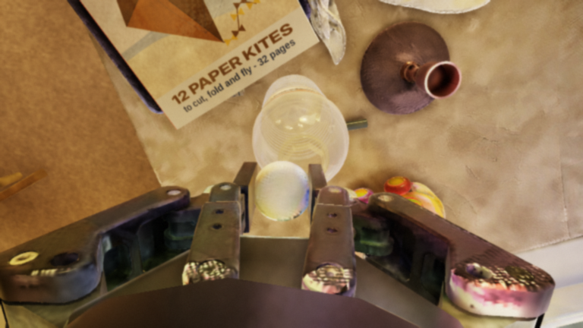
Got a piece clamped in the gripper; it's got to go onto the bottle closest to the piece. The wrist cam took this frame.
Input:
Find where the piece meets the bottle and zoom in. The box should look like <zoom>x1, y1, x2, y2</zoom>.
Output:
<zoom>200, 90, 360, 250</zoom>
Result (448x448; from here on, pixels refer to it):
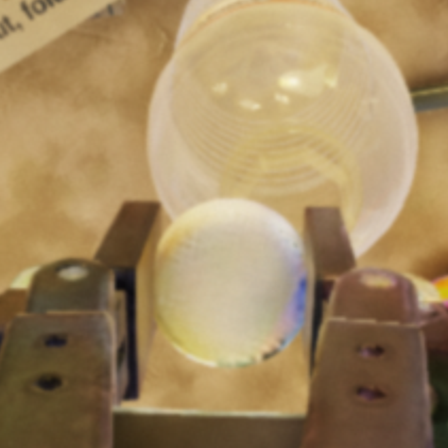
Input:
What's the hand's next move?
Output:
Tilt the piece's rear end 8 deg away from the camera, pivoting on its leading end. Move the piece 13.0 mm right and 6.3 mm toward the camera. Then slide it straight on.
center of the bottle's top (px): x=294, y=215
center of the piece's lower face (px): x=231, y=275
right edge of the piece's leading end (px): x=310, y=268
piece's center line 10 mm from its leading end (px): x=229, y=292
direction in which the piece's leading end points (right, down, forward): [0.00, -0.23, 0.97]
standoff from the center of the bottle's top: 10.9 mm
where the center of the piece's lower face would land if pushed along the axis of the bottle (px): x=231, y=251
